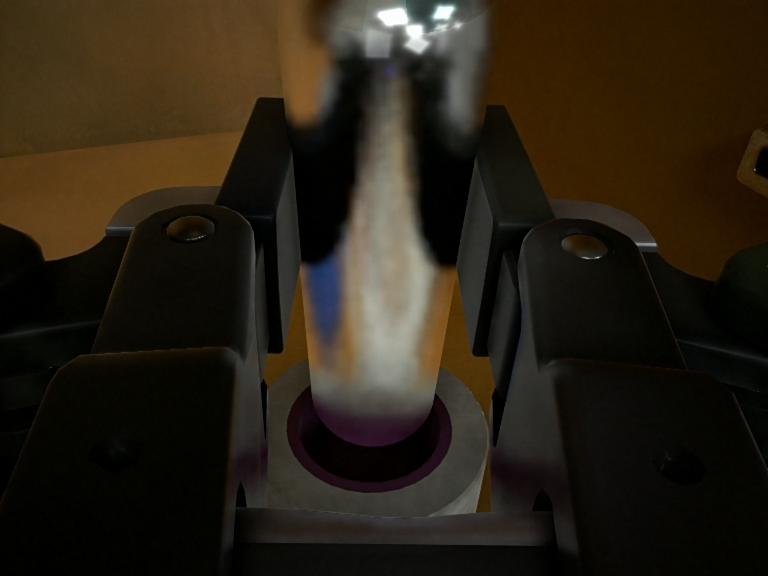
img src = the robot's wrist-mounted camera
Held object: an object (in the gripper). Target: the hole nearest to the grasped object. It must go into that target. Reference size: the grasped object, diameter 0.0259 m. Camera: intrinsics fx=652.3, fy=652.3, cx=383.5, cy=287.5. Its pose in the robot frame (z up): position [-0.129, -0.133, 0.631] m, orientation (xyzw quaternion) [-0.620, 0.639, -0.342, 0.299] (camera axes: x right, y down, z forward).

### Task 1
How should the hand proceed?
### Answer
Tilt the object's tail end 14 deg away from the camera, pivoting on its lower end. Shift the object 4.6 mm towards the camera. Then slide it straight in.
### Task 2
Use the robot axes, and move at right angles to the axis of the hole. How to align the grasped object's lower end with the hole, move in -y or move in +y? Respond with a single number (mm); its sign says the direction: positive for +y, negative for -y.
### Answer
+0.7
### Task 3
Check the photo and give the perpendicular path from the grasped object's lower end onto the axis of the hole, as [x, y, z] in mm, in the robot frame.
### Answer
[-4.5, 0.7, 0.0]
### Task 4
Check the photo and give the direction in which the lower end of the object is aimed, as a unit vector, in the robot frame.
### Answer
[0.24, -0.02, -0.97]
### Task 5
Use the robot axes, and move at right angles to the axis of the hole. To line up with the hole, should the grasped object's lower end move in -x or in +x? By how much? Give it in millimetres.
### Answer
-x, 4.5 mm
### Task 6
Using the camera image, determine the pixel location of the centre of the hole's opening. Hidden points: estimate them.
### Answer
(369, 423)
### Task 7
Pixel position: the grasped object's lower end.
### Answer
(372, 394)
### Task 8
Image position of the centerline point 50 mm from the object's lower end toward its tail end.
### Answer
(379, 228)
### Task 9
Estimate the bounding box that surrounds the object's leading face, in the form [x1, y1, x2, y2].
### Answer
[313, 345, 432, 449]
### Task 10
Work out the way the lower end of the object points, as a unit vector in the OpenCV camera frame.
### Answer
[-0.03, 0.64, 0.76]
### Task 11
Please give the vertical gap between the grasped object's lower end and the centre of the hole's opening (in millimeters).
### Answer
4.2 mm
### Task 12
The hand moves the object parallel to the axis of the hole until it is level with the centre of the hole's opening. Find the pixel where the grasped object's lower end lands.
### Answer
(372, 407)
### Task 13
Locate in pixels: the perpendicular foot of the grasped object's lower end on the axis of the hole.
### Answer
(370, 410)
